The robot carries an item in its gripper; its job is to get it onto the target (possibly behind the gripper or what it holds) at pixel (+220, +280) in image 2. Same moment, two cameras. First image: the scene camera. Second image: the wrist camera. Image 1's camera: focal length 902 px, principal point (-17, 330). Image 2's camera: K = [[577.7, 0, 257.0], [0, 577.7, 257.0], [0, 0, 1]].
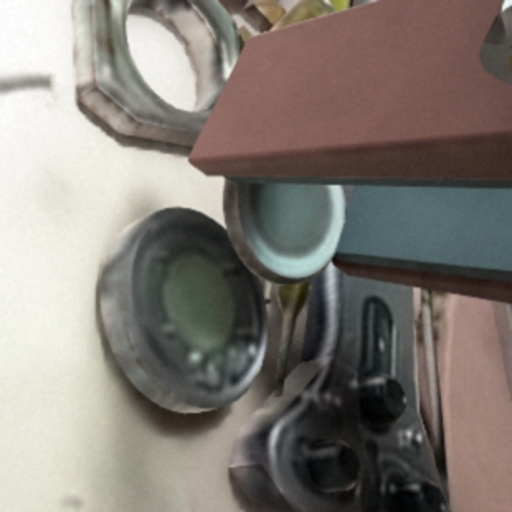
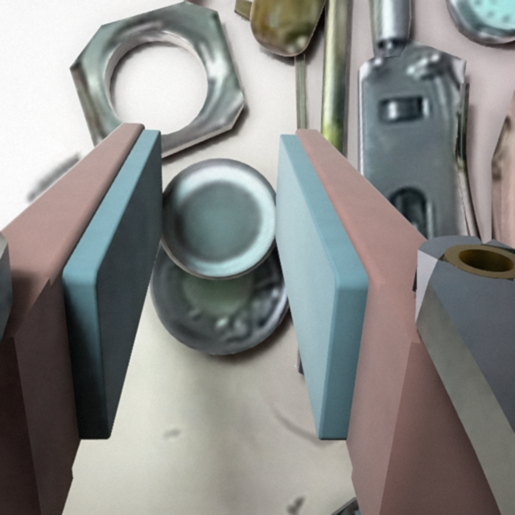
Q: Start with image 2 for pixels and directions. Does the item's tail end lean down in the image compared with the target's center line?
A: Yes
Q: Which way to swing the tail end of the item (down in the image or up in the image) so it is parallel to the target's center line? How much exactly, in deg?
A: 13.0° up
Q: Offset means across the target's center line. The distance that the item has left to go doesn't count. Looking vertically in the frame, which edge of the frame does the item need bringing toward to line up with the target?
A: The bottom edge
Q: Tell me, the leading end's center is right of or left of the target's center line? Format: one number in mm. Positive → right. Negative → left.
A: -0.3
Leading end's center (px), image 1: (278, 207)
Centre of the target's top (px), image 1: (202, 303)
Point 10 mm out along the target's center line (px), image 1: (251, 287)
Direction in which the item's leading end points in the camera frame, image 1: [-0.47, 0.01, 0.88]
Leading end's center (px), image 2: (219, 218)
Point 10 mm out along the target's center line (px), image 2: (220, 283)
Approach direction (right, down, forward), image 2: [-0.06, -0.01, 1.00]
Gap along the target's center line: 13.4 mm
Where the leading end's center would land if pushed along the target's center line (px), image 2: (219, 222)
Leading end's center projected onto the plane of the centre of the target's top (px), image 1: (212, 234)
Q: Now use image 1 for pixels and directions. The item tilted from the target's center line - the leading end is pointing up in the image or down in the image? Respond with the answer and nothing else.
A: Up
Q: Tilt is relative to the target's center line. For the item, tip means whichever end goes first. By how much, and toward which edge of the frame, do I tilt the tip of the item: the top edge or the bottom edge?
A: 9.9° toward the bottom edge
